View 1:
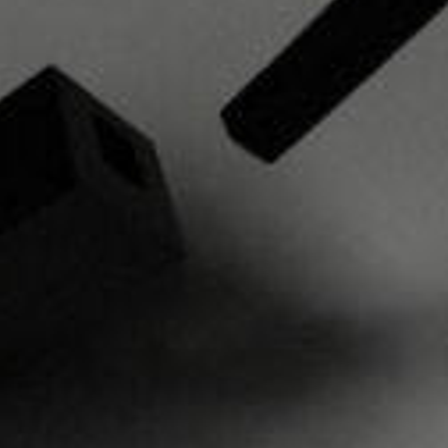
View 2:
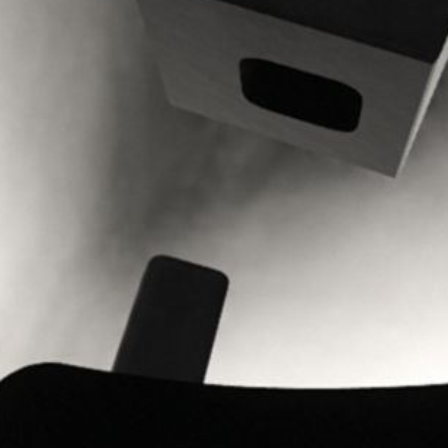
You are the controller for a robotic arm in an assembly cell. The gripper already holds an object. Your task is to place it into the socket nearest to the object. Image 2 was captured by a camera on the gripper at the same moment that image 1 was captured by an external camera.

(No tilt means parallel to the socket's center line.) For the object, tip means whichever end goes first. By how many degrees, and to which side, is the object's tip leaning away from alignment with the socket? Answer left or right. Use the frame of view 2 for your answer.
6 degrees, left
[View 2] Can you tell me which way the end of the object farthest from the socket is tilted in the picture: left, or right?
Right
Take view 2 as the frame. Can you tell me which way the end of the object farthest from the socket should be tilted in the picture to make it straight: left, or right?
Left
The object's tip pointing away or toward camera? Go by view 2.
away
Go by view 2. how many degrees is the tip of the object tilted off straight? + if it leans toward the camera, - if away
-8°
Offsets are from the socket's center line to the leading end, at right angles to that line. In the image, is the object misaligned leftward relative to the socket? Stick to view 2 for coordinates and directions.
Yes
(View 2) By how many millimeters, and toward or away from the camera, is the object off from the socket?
9.2 mm away from the camera.
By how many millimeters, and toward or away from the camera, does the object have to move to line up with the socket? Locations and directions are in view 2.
9.2 mm toward the camera.
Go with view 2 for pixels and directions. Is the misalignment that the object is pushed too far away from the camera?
Yes
